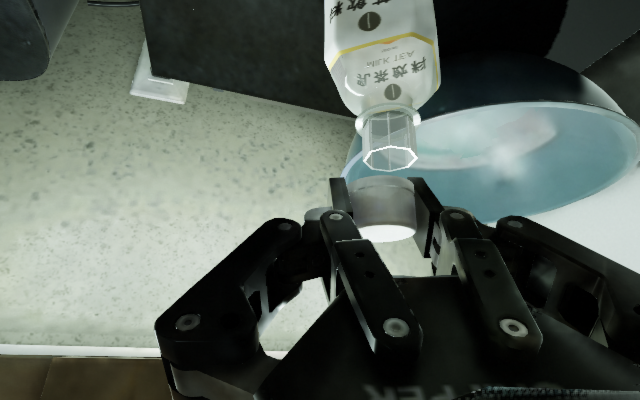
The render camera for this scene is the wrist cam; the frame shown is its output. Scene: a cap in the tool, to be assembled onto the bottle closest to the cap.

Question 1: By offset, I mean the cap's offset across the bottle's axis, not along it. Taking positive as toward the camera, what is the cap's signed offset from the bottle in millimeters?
+7.4 mm
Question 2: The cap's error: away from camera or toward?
Toward the camera.
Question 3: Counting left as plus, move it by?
-6.2 mm
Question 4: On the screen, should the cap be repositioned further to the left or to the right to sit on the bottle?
It should be repositioned further to the right.
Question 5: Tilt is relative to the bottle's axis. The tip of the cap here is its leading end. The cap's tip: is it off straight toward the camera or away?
Toward, by 4°.
